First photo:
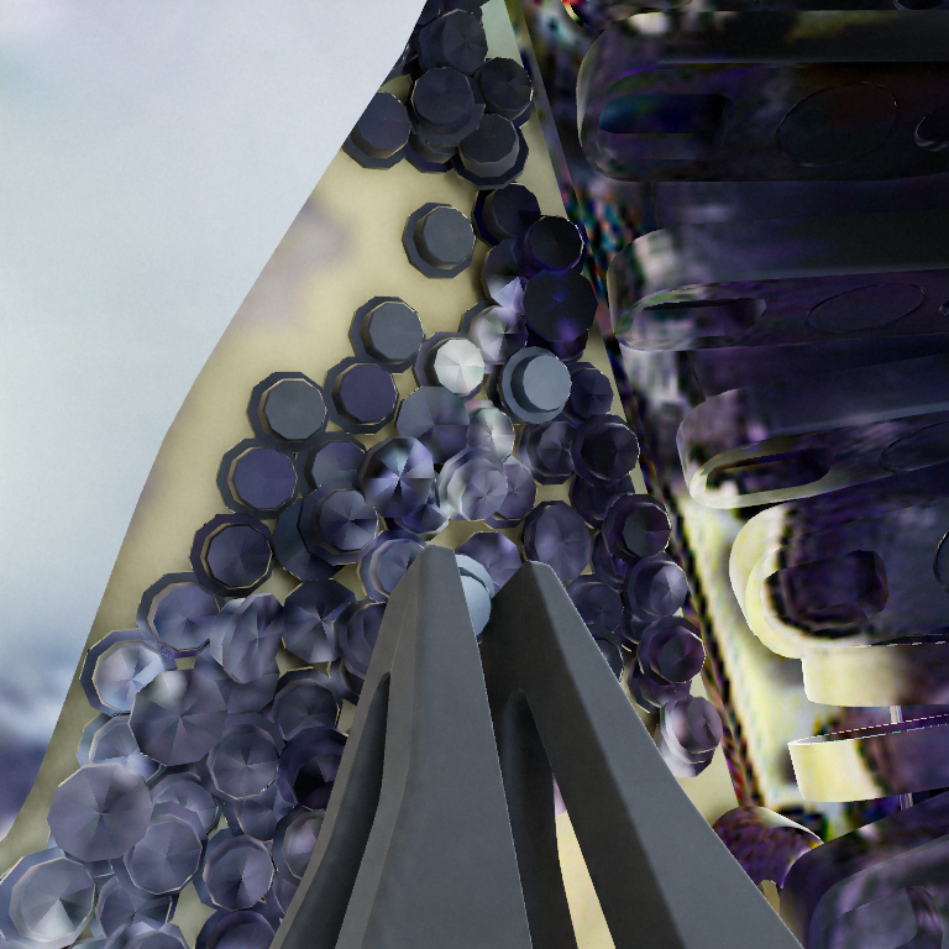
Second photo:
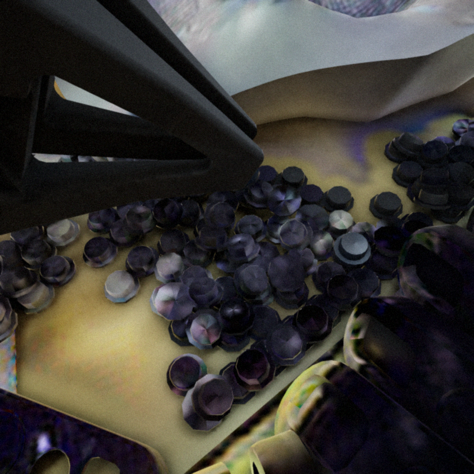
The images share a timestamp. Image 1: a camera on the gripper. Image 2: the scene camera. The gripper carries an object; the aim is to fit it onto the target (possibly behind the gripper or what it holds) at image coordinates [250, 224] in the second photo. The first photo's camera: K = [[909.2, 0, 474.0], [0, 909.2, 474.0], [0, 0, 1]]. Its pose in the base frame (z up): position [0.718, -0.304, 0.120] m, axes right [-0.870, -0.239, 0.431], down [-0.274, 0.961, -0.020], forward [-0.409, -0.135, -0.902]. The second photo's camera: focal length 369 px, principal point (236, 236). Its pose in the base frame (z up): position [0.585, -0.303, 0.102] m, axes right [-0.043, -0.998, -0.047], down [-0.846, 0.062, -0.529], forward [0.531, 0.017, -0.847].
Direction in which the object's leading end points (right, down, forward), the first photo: [-0.32, -0.14, 0.94]
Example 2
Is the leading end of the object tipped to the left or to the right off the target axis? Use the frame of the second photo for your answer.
Right
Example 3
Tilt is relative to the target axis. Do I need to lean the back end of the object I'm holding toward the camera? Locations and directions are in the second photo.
Yes.
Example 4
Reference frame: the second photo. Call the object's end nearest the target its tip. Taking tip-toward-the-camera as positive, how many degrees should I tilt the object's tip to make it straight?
-4 degrees
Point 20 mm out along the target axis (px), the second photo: (249, 191)
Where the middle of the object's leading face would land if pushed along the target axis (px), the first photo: (383, 583)
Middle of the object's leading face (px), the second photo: (240, 176)
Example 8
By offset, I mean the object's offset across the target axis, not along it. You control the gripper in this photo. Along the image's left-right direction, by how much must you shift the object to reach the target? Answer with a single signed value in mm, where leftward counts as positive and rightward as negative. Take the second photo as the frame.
-2.9 mm
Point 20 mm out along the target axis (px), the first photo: (458, 581)
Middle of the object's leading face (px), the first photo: (446, 599)
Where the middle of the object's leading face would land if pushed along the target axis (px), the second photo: (242, 217)
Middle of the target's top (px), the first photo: (406, 570)
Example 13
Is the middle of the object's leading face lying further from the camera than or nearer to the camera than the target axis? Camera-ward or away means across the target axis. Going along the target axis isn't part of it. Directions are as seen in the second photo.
Further
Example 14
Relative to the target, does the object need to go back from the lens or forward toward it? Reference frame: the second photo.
Forward toward the lens, 3.0 mm.
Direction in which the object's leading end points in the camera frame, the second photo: [0.24, 0.56, 0.79]
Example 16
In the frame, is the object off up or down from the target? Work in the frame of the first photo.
down
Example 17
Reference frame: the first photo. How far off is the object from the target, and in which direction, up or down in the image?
2.8 mm down
